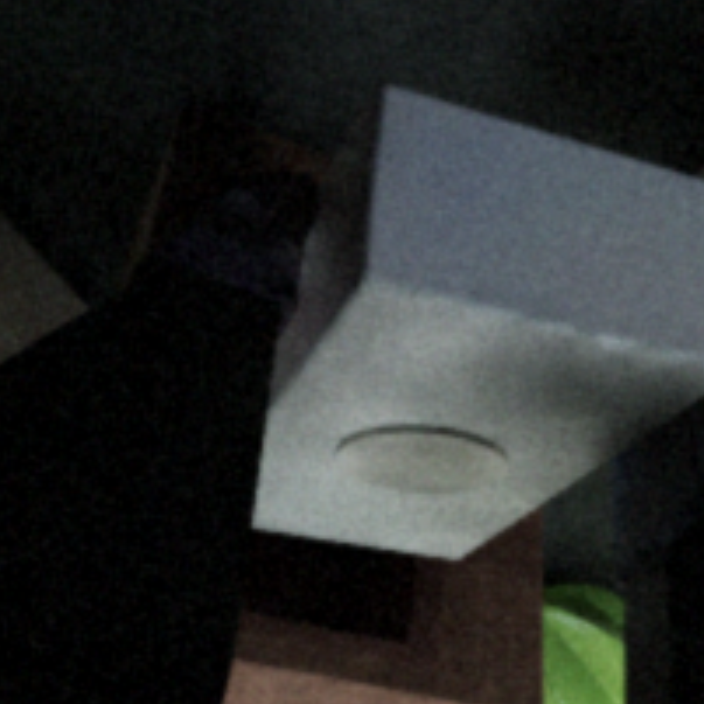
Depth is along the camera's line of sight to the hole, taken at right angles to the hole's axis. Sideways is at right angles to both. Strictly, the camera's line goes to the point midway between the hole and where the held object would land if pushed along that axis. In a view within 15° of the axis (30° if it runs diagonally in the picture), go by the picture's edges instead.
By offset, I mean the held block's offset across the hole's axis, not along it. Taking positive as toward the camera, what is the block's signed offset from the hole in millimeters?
-3.7 mm
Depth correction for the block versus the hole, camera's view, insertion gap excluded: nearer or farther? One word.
nearer
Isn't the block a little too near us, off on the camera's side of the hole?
No
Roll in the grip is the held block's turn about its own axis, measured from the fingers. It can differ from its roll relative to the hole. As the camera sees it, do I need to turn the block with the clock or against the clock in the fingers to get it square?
with
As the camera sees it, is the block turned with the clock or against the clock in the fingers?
against
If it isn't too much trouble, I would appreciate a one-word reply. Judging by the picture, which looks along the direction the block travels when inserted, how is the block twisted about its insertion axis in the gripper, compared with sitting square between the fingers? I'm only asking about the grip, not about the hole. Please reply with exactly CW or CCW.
CCW
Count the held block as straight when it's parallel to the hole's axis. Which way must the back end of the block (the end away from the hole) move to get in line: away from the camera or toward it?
Away from the camera
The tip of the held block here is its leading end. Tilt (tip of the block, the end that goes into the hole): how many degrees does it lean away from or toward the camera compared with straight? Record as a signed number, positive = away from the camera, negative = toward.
12°
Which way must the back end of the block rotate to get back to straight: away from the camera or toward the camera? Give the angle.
Away from the camera, 12°
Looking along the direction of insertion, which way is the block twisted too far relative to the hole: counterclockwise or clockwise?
counterclockwise
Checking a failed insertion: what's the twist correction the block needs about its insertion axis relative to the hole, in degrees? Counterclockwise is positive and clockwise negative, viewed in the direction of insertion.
-4°
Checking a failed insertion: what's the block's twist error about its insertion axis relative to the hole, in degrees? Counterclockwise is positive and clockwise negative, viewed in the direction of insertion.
4°
